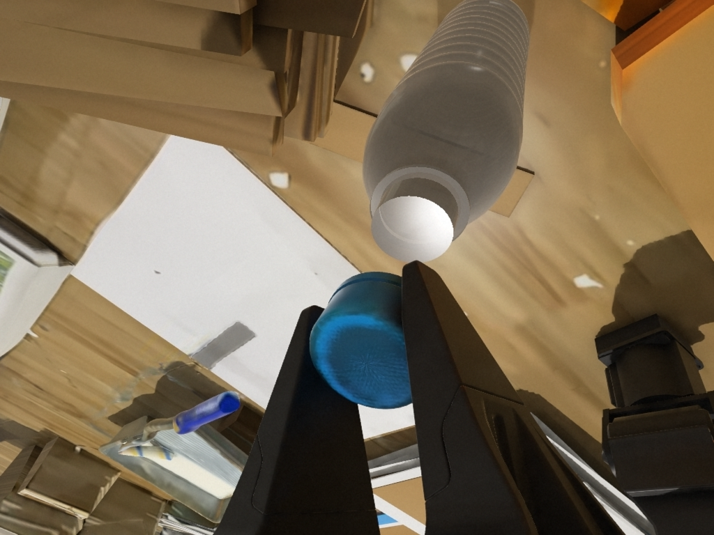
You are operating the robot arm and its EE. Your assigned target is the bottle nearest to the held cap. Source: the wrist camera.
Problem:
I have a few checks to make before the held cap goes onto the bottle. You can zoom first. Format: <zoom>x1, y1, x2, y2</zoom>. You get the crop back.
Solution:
<zoom>290, 100, 600, 410</zoom>
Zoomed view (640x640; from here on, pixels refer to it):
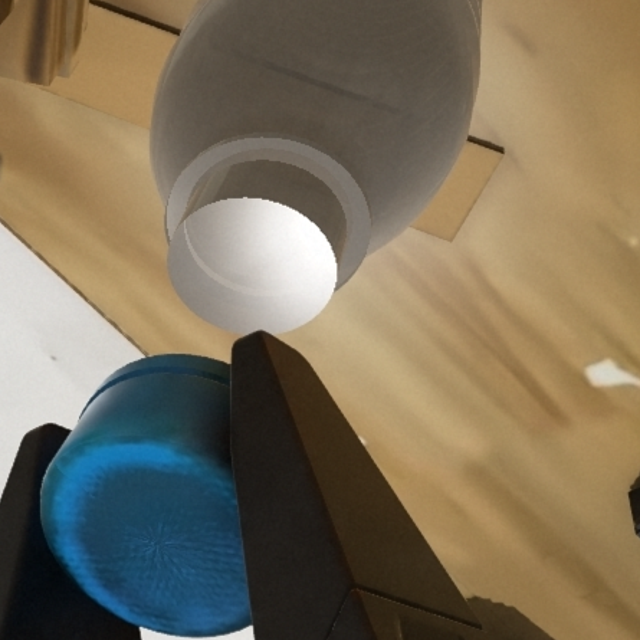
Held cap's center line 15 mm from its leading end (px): (162, 537)
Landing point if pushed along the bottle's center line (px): (242, 292)
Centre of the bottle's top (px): (249, 270)

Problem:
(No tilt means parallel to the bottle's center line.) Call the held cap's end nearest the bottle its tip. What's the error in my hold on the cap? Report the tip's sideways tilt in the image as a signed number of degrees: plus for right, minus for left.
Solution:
7°

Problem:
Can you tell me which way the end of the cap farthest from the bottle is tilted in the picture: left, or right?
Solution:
Left
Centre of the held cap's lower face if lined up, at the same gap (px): (206, 439)
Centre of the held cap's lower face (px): (198, 461)
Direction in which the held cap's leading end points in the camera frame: [0.33, -0.49, 0.81]

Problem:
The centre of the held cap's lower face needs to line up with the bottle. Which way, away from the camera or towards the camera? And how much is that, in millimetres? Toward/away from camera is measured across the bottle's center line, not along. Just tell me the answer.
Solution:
Towards, 4.4 mm

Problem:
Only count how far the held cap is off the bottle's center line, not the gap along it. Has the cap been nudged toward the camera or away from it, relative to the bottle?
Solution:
Away from it

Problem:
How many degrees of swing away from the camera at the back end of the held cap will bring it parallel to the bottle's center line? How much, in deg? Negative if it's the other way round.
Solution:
9

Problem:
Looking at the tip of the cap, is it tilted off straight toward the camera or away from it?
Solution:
Away
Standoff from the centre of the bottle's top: 35.8 mm
